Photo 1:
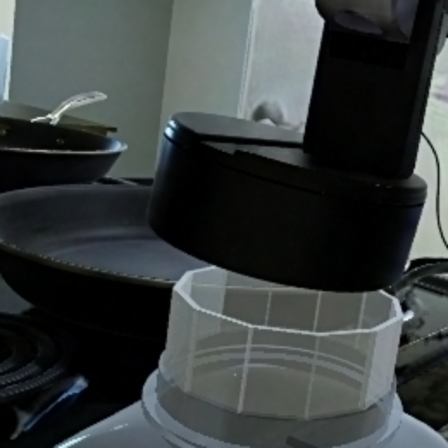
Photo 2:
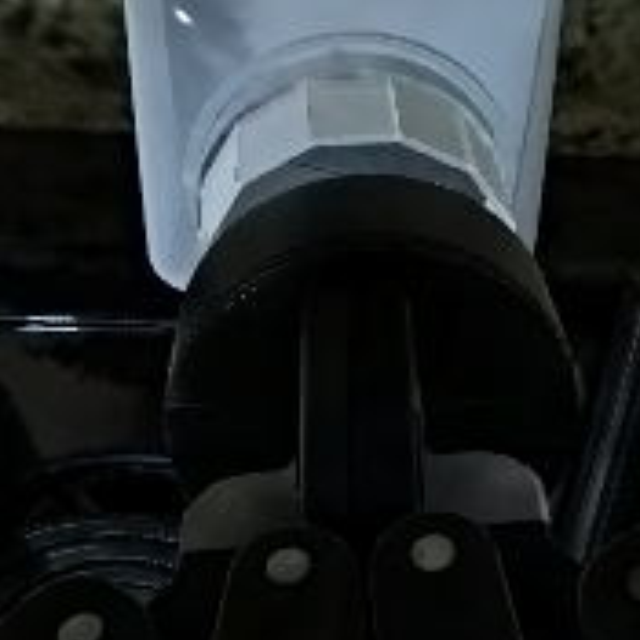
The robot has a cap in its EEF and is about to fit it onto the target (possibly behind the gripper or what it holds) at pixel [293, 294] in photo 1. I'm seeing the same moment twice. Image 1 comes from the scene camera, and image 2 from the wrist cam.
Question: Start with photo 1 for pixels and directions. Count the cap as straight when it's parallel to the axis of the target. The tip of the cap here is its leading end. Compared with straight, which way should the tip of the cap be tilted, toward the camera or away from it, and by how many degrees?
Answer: Toward the camera, 3°
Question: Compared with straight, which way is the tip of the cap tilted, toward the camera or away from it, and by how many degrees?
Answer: Away from the camera, 3°
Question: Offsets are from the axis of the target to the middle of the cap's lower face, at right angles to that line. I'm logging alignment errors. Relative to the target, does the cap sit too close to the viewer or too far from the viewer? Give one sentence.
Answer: It sits too far from the viewer.
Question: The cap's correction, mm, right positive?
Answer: 4 mm
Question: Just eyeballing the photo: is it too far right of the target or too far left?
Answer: It's too far left.
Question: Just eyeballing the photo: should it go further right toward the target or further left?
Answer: It should go further right.
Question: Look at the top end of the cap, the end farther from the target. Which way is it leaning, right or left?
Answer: Right
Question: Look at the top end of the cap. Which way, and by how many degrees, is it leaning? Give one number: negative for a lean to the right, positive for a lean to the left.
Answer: -6°
